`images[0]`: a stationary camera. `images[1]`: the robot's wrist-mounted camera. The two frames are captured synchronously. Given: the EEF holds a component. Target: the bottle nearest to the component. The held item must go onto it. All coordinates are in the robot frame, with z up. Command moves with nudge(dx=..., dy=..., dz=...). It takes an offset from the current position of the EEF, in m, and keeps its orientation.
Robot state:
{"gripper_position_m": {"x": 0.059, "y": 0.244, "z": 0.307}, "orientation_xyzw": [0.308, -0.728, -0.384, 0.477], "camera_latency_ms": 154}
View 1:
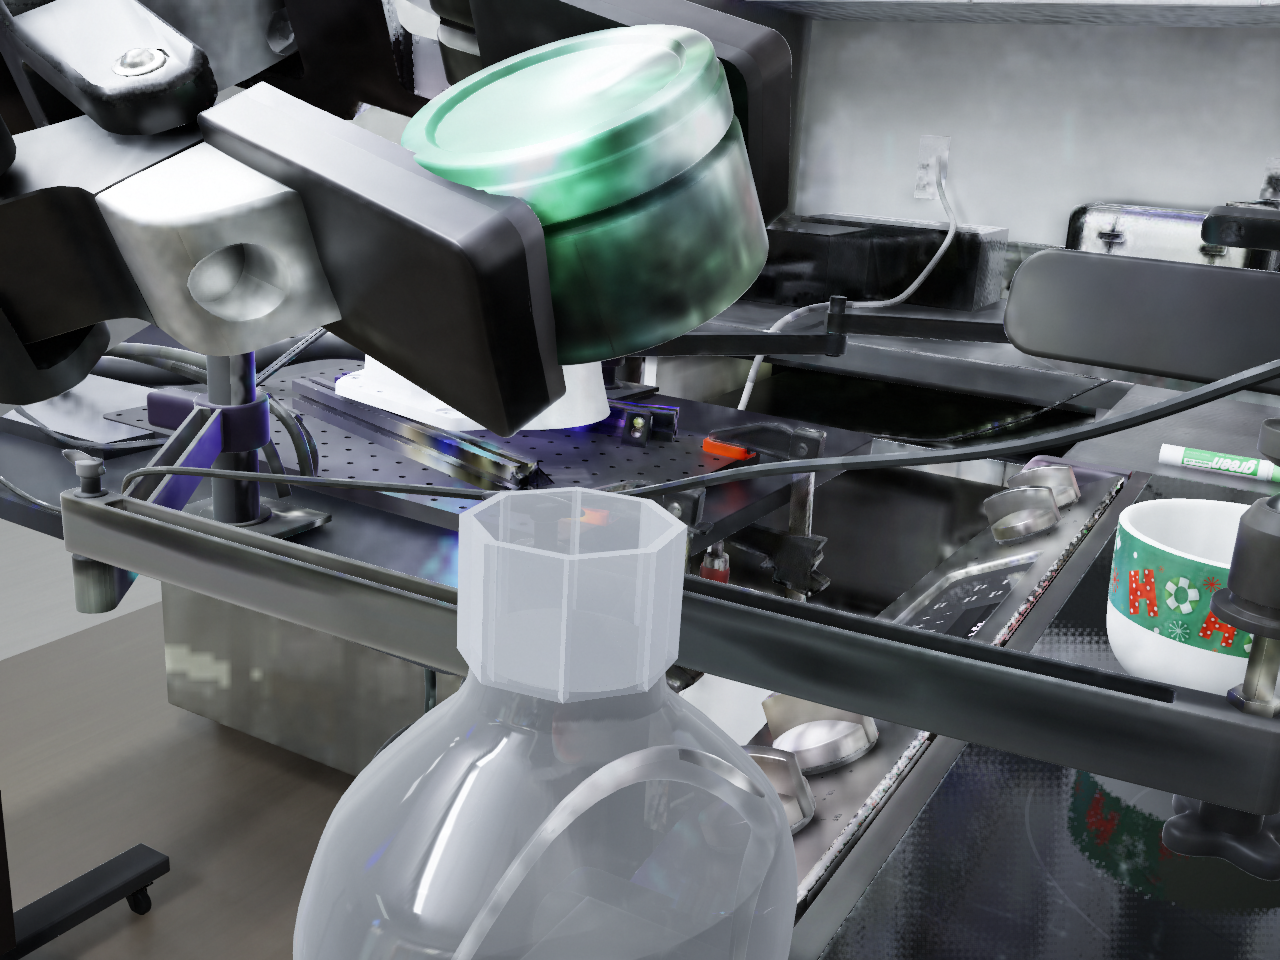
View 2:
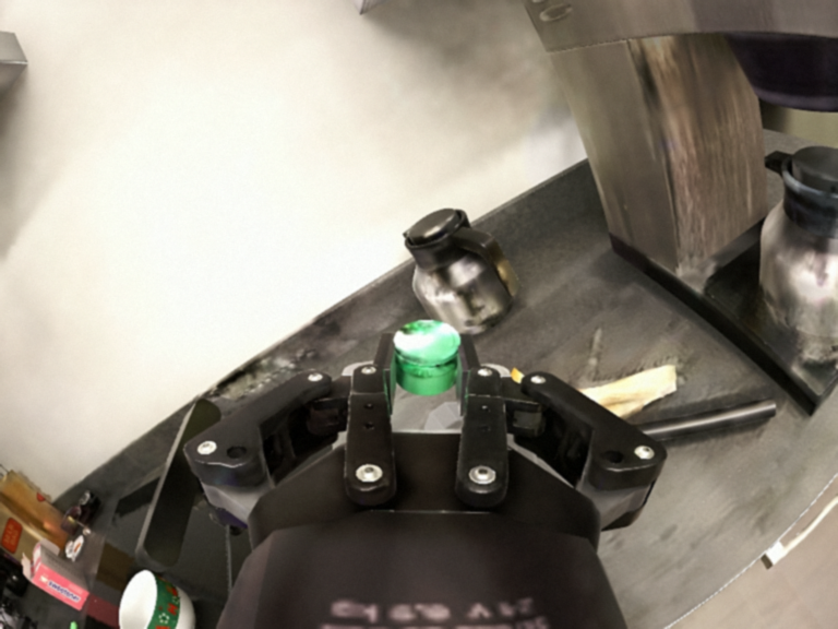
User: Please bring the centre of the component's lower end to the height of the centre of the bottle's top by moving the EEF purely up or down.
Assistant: nudge(dx=0.000, dy=0.000, dz=-0.028)
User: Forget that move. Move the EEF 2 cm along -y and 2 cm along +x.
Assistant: nudge(dx=0.020, dy=-0.020, dz=0.000)
